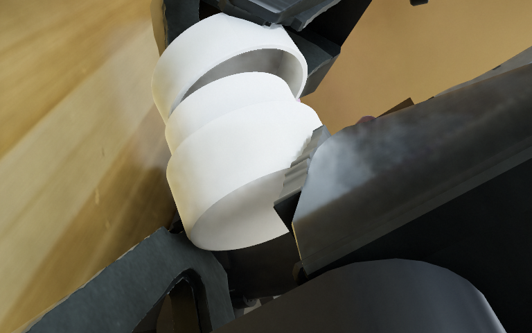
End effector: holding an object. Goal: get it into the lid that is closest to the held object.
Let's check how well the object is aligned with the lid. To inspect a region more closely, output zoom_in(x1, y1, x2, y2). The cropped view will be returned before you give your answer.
zoom_in(80, 0, 390, 310)
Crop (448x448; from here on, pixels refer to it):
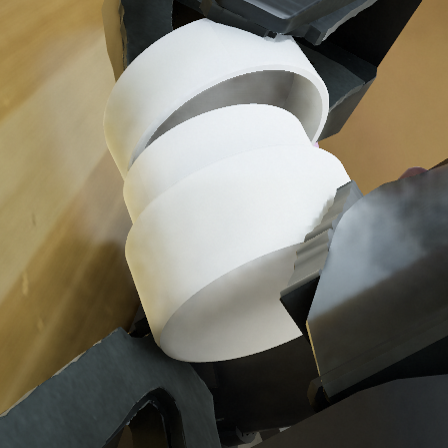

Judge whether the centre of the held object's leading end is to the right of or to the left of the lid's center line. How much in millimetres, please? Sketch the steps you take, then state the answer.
Leading end at [216, 170], lid at [232, 148]
Gap along the axis ≈ 1.8 mm
Pushed straight in, it lands at [211, 161]
Its miss has a component of 24.8 px left
Scale that way ≈ 6.59 px/mm
Offset = 24.8 / 6.59 = 3.8 mm
=> Left, 3.8 mm

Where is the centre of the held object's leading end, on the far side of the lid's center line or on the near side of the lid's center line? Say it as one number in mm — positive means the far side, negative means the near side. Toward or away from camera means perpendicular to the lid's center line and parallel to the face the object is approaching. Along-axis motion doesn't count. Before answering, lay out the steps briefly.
Leading end at [216, 170], lid at [232, 148]
Gap along the axis ≈ 1.8 mm
Pushed straight in, it lands at [211, 161]
Its miss has a component of 0.5 px to the far side
Scale that way ≈ 3.65 px/mm
Offset = 0.5 / 3.65 = 0.1 mm
=> 0.1

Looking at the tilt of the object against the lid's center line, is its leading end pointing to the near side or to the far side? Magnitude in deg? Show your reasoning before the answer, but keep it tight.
Leading end at [216, 170]
20 mm back along its center line: [265, 282]
If it were straight, that would be at [276, 276]
The difference has a component of 0.4 px to the far side
At about 2.85 px/mm, that's 0.4 / 2.85 = 0.1 mm
Its tail end leans asin(0.1 / 20) = 0° that way
=> 0°

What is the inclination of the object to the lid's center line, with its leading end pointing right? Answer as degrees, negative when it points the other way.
5

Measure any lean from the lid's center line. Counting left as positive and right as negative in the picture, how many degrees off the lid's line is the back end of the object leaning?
5°
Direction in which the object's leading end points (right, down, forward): [-0.37, -0.82, 0.43]
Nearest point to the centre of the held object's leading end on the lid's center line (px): [237, 157]
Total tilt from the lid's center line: 5°
